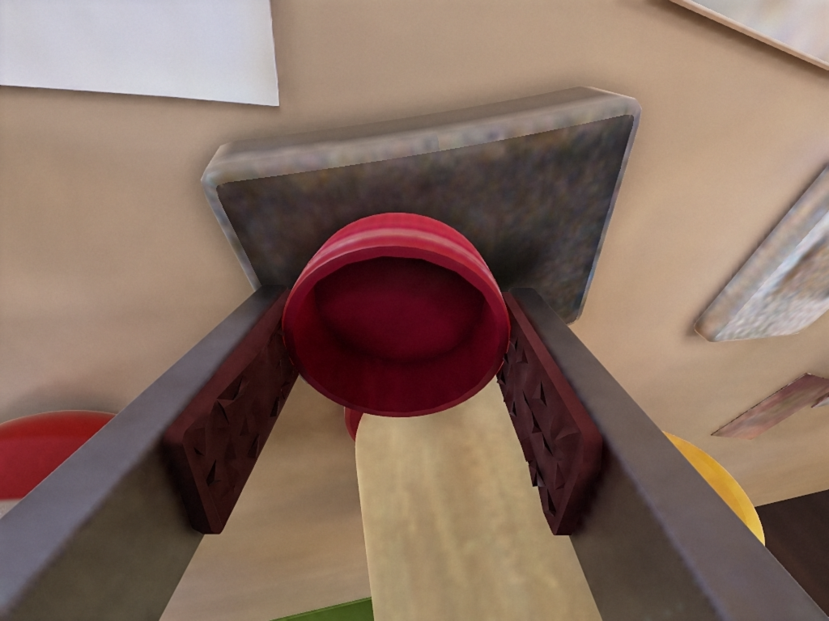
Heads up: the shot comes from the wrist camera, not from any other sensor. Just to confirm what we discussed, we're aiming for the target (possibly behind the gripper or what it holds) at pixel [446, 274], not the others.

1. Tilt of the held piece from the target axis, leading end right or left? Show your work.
Leading end at (400, 295)
10 mm back along its center line: (398, 323)
If it were straight, that would be at (409, 325)
The difference has a component of 9.4 px left
At about 4.99 px/mm, that's 9.4 / 4.99 = 1.9 mm
Its rear end leans asin(1.9 / 10) = 11° that way, so its leading end points right
So: Right

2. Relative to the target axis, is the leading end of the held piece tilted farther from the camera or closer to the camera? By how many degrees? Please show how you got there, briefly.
Leading end at (400, 295)
10 mm back along its center line: (398, 323)
If it were straight, that would be at (409, 325)
The difference has a component of 5.5 px closer to the camera
At about 3.65 px/mm, that's 5.5 / 3.65 = 1.5 mm
Its rear end leans asin(1.5 / 10) = 9° that way, so its leading end points farther from the camera
So: 9 degrees farther

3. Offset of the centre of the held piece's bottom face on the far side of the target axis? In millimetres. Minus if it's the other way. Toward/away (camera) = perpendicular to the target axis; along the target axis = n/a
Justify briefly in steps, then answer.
Leading end at (400, 295), target at (446, 274)
Gap along the axis ≈ 7.0 mm
Pushed straight on, it lands at (394, 277)
Its miss has a component of 17.8 px closer to the camera
Scale that way ≈ 3.3 px/mm
Offset = 17.8 / 3.3 = 5.4 mm
So: -5.4
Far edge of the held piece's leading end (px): (427, 356)
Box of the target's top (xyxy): [193, 98, 653, 394]
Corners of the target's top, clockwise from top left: (193, 176), (653, 98), (580, 327), (306, 394)
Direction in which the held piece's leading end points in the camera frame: [0.00, -0.59, 0.81]
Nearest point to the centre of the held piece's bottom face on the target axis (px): (455, 291)
